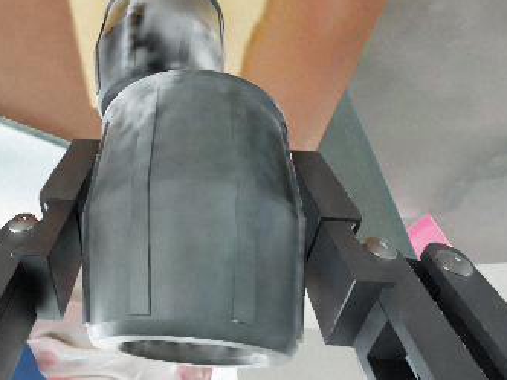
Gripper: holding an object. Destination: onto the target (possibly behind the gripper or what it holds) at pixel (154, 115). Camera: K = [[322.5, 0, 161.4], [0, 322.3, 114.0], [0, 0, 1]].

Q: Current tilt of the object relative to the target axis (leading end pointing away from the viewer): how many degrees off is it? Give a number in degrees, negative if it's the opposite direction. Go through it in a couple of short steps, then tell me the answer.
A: Leading end at (192, 137)
30 mm back along its center line: (190, 255)
If it were straight, that would be at (192, 255)
The difference has a component of 0.0 px toward the viewer
At about 1.85 px/mm, that's 0.0 / 1.85 = 0.0 mm
Its tail end leans asin(0.0 / 30) = 0° that way
=> 0

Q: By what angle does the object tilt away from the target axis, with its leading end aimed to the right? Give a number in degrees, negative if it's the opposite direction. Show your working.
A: Leading end at (192, 137)
30 mm back along its center line: (190, 255)
If it were straight, that would be at (192, 255)
The difference has a component of 1.8 px to the left
At about 5.05 px/mm, that's 1.8 / 5.05 = 0.4 mm
Its tail end leans asin(0.4 / 30) = 1° that way, so its leading end points to the right
=> 1

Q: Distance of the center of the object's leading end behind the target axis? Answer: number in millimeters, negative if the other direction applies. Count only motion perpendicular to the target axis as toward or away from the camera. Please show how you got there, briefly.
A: Leading end at (192, 137), target at (154, 115)
Gap along the axis ≈ 11.0 mm
Pushed straight on, it lands at (192, 107)
Its miss has a component of 9.9 px toward the viewer
Scale that way ≈ 2.36 px/mm
Offset = 9.9 / 2.36 = 4.2 mm
=> -4.2

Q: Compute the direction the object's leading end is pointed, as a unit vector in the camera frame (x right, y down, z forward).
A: [0.07, -0.73, 0.68]
